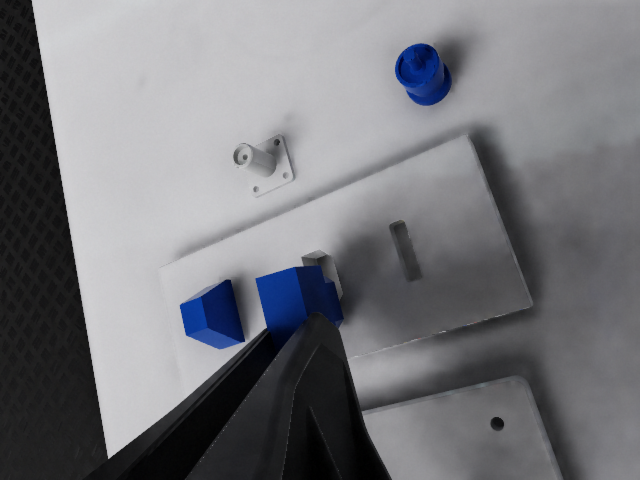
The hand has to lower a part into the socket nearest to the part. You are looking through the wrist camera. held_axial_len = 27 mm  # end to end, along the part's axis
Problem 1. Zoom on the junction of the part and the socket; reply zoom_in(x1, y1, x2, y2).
zoom_in(220, 190, 400, 370)
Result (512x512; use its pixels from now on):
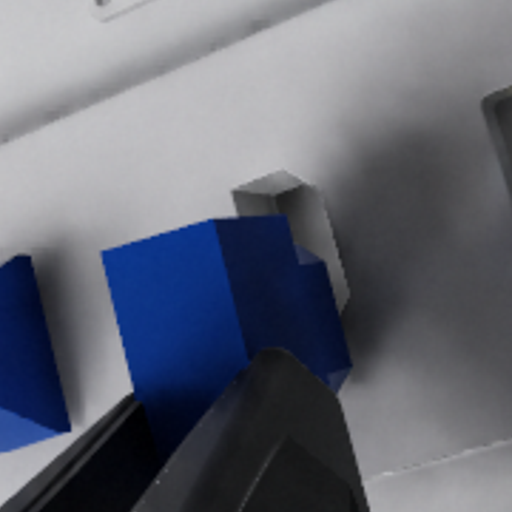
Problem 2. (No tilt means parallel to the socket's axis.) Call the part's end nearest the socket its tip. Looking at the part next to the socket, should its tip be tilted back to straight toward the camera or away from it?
Its tip should be tilted back toward the camera.
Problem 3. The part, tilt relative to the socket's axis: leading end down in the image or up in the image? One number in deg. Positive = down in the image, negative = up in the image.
-4
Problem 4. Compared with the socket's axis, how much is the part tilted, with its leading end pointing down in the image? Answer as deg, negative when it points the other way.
-4
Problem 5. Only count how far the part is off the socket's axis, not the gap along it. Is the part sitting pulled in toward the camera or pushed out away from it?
Pulled in toward the camera, 2.3 mm.
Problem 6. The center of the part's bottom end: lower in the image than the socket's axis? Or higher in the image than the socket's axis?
Lower
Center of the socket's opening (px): (292, 256)
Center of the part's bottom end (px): (302, 323)
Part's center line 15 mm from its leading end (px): (241, 337)
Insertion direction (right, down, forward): [0.44, 0.09, 0.89]
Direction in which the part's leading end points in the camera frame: [0.40, 0.02, 0.92]
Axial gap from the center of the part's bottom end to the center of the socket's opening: 0.24 cm
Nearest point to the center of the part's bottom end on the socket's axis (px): (283, 255)
